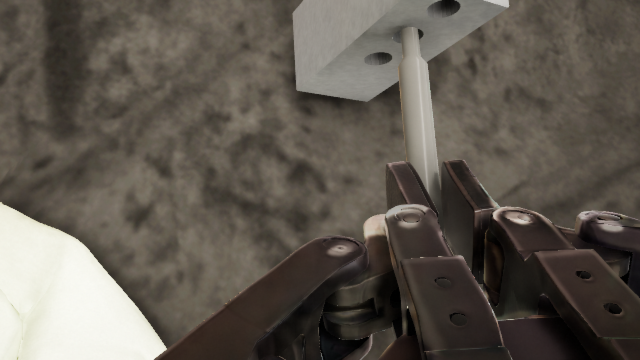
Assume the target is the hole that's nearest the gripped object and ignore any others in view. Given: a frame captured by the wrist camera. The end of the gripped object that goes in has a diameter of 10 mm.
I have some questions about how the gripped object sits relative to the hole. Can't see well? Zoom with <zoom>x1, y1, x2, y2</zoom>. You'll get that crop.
<zoom>330, 0, 490, 160</zoom>
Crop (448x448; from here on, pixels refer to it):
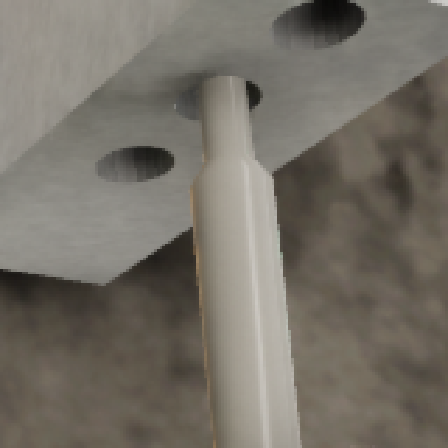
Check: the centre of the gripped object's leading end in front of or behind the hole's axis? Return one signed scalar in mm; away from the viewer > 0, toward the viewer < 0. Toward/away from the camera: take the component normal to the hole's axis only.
-6
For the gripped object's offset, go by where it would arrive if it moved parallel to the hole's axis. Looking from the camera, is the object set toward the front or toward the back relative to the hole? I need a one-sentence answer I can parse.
It is set toward the front.
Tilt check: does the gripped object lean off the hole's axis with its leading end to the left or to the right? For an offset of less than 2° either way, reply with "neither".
neither
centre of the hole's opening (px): [218, 101]
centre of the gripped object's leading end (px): [221, 87]
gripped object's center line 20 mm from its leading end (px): [236, 238]
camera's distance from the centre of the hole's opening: 20.4 cm
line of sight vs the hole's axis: 62°
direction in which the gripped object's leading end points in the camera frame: [-0.05, -0.97, 0.23]
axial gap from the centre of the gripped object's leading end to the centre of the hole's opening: 2 mm
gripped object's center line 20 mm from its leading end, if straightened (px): [237, 237]
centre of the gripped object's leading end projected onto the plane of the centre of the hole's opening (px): [220, 76]
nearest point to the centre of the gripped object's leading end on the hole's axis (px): [219, 111]
